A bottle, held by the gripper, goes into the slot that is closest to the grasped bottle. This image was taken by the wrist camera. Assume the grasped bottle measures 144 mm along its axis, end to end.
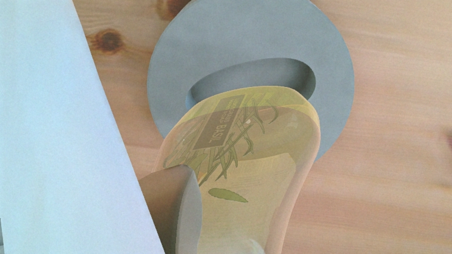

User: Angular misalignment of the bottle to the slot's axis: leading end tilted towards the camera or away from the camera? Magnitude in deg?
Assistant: 3° towards

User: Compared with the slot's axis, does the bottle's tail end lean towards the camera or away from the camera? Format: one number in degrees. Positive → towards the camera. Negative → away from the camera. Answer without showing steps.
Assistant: -3

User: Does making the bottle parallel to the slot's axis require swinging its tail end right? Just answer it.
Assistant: Yes

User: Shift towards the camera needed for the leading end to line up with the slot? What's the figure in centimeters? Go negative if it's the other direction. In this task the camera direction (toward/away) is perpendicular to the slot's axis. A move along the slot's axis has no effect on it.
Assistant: 0.4

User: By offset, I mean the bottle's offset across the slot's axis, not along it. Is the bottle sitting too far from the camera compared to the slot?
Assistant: Yes

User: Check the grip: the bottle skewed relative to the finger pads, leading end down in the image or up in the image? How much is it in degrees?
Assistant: 0°

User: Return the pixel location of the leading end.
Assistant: (248, 119)

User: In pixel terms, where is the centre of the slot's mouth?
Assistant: (249, 93)

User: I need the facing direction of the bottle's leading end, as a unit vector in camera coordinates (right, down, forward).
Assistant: [0.21, -0.42, 0.88]

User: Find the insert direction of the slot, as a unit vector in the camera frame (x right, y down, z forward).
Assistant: [0.04, -0.38, 0.92]

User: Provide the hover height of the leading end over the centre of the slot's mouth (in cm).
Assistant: 3.0

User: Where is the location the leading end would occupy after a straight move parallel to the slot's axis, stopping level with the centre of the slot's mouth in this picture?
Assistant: (248, 100)

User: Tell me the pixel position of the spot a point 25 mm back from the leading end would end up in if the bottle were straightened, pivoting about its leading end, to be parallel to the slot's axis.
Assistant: (248, 138)

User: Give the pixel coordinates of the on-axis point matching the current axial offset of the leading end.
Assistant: (250, 111)
